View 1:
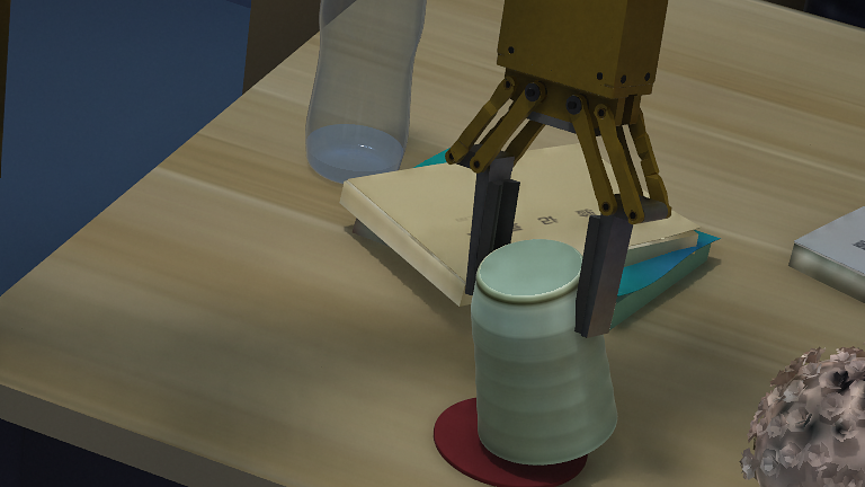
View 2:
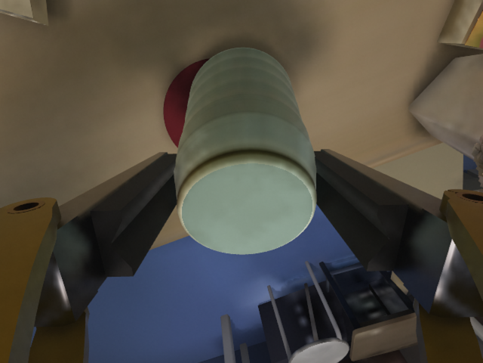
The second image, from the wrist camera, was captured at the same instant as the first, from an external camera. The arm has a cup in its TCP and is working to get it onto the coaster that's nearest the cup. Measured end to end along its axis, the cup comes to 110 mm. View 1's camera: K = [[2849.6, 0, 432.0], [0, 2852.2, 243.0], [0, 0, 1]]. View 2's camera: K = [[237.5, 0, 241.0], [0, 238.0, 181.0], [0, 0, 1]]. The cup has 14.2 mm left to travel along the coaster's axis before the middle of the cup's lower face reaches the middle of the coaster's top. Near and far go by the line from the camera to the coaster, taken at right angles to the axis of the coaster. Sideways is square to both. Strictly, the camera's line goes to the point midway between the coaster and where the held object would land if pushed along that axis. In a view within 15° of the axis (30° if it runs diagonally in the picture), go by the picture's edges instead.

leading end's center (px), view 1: (547,423)
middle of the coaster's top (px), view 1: (510,439)
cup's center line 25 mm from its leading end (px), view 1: (544,389)
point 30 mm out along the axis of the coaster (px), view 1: (518,397)
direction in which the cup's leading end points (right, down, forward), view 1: [0.09, 0.84, 0.54]
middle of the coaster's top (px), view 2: (220,118)
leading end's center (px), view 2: (241,107)
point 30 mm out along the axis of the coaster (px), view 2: (224,130)
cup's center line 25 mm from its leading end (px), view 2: (242,122)
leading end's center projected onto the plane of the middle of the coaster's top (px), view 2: (238,103)
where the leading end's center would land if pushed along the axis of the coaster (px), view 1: (544,443)
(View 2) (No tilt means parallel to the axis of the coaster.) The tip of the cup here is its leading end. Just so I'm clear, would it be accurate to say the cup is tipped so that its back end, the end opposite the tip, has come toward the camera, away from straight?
No
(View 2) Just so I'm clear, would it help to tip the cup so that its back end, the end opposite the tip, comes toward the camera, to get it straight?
Yes
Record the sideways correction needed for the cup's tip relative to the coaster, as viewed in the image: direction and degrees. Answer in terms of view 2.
Left, 11.1°
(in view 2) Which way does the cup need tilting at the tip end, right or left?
Left
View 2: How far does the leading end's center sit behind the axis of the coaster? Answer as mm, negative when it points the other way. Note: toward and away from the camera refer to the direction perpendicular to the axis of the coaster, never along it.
-5.0
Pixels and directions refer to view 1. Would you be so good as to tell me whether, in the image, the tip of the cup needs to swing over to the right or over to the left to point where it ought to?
It needs to swing 12.0° over to the left.
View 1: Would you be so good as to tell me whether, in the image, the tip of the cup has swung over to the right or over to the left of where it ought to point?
It has swung 12.0° over to the right.
